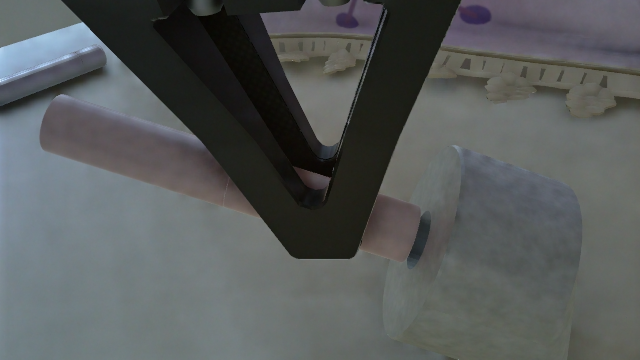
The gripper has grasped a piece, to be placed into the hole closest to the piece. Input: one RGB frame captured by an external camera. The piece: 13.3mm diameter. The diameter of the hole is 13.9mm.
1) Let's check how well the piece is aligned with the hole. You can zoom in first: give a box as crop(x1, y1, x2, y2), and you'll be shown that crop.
crop(350, 190, 470, 310)
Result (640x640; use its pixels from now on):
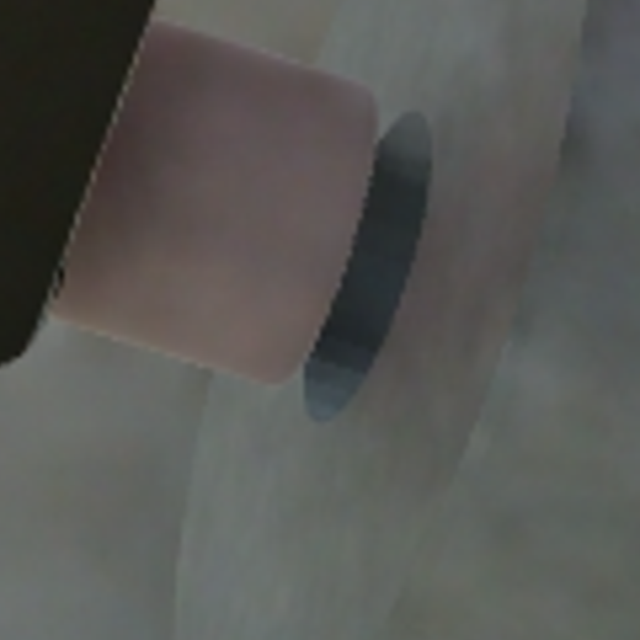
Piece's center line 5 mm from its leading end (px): x=216, y=203
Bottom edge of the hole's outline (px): x=315, y=422
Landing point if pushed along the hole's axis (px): x=386, y=257

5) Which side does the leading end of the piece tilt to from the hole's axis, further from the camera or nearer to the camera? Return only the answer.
Nearer

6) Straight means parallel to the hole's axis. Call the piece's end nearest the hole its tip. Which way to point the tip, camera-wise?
Away from the camera.

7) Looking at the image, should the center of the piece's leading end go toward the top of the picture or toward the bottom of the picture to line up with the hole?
Down

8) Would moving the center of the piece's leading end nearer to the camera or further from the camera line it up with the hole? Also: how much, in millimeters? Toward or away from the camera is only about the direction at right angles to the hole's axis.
Further, 2.6 mm

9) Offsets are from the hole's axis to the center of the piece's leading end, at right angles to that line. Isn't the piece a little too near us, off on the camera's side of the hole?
Yes
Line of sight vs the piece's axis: 81°
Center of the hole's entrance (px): x=366, y=266
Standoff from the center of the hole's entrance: 2.5 mm
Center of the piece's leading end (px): x=330, y=238
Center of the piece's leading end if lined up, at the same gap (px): x=311, y=248
